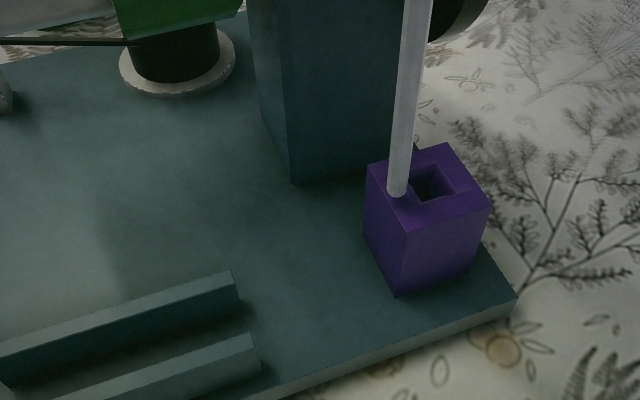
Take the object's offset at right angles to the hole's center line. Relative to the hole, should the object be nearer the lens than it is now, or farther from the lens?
Farther
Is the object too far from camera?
No
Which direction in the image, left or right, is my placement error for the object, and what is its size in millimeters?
Left, 8 mm
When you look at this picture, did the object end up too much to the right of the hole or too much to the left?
left
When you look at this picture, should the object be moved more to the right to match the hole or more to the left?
right
